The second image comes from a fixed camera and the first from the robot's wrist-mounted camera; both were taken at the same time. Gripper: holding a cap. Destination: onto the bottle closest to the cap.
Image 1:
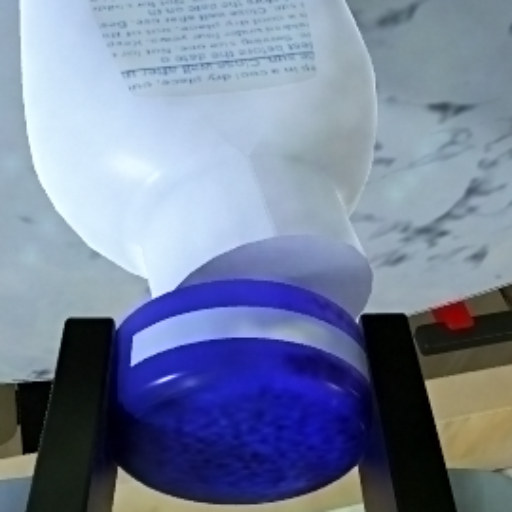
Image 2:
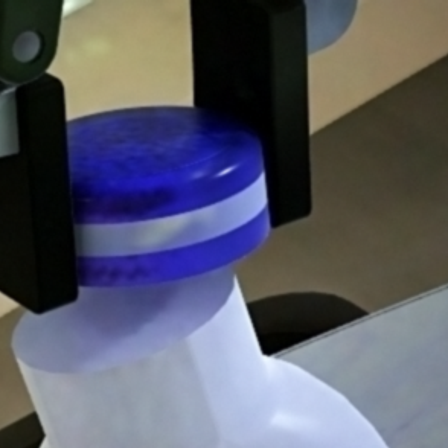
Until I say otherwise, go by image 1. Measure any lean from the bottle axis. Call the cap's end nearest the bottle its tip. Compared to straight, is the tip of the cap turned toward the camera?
No

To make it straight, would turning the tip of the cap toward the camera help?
Yes

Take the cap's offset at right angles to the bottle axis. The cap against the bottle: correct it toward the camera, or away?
away

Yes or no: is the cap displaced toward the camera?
Yes

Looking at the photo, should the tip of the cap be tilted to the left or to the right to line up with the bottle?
To the left.

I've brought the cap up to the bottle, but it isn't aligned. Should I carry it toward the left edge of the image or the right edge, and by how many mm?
The right edge, 7 mm
